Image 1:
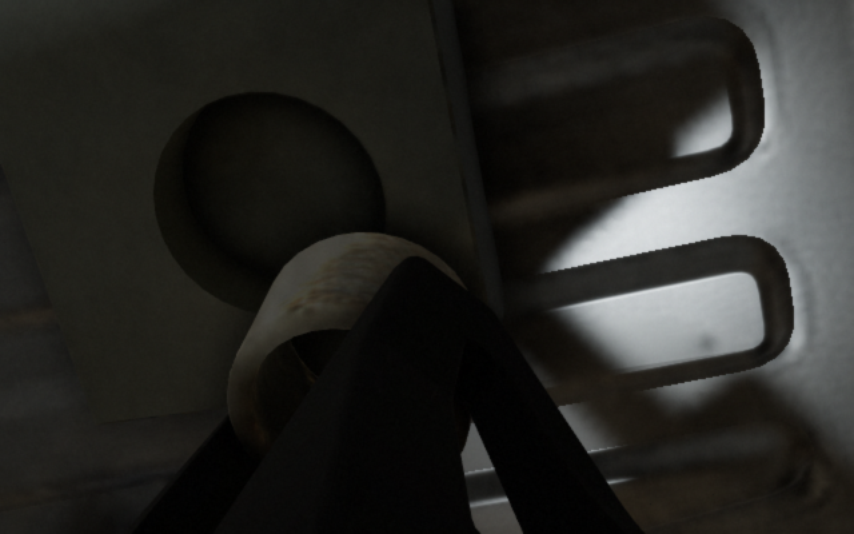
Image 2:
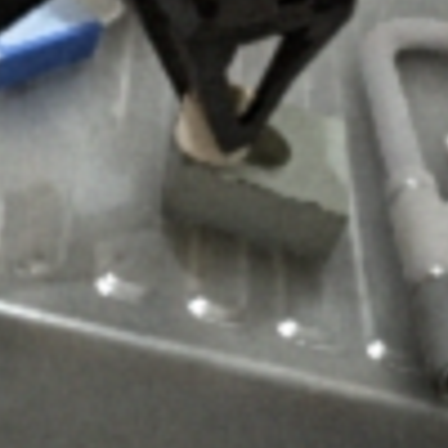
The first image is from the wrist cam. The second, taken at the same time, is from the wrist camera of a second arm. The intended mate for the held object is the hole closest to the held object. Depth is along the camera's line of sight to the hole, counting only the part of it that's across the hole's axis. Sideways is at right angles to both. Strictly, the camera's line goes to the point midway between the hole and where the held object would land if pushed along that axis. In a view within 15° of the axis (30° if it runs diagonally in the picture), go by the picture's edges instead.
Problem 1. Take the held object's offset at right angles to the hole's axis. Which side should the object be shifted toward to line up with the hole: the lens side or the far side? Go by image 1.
the lens side
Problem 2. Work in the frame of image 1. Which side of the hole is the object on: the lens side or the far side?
the far side
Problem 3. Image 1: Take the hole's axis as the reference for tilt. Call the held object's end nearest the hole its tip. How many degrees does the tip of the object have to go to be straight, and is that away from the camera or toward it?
6°, away from the camera
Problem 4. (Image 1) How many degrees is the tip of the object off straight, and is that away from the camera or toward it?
6°, toward the camera
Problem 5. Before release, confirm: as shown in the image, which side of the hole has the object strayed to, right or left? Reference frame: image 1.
Right
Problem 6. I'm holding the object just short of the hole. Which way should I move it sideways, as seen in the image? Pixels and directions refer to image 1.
Left.
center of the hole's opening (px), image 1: [268, 208]
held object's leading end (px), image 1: [373, 326]
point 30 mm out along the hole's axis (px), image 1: [201, 301]
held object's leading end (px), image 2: [211, 141]
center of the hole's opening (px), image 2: [255, 141]
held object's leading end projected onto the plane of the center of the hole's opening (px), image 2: [210, 144]
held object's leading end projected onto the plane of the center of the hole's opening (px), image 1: [374, 321]
